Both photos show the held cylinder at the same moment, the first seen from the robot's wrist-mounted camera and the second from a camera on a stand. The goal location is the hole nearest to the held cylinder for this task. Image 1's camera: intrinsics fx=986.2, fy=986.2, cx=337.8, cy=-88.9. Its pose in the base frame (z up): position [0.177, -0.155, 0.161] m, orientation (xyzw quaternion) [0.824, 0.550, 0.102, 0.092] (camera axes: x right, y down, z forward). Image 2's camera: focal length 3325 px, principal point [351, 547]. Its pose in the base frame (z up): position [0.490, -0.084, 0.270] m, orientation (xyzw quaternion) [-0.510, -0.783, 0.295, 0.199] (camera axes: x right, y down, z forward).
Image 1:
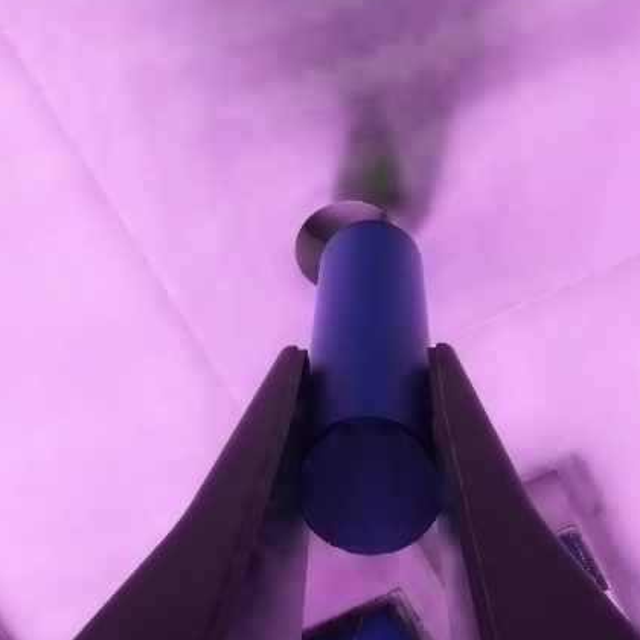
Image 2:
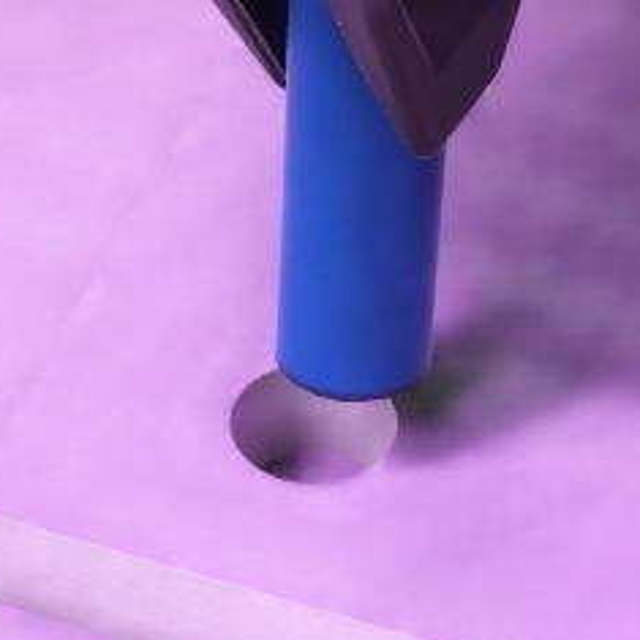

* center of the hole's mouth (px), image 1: [347, 248]
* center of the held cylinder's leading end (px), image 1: [371, 267]
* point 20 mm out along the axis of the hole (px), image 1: [358, 329]
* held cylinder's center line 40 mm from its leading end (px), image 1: [369, 432]
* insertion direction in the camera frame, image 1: [-0.07, -0.26, 0.96]
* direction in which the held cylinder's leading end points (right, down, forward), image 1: [0.04, -0.11, 0.99]
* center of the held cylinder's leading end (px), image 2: [352, 360]
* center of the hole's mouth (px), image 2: [313, 421]
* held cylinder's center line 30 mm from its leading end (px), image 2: [367, 103]
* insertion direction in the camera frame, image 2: [-0.01, 0.66, 0.75]
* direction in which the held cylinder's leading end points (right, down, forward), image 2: [-0.05, 0.79, 0.61]
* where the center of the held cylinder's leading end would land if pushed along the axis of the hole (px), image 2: [351, 423]
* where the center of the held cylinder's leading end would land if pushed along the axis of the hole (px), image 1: [365, 232]
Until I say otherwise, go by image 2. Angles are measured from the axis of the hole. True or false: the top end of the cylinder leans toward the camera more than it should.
False
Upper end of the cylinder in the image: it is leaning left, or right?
right
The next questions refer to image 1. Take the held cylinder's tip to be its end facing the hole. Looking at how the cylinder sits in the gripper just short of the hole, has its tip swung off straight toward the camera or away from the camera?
Its tip has swung 10° away from the camera.
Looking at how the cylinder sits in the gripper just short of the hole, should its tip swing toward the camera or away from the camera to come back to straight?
Its tip should swing 10° toward the camera.
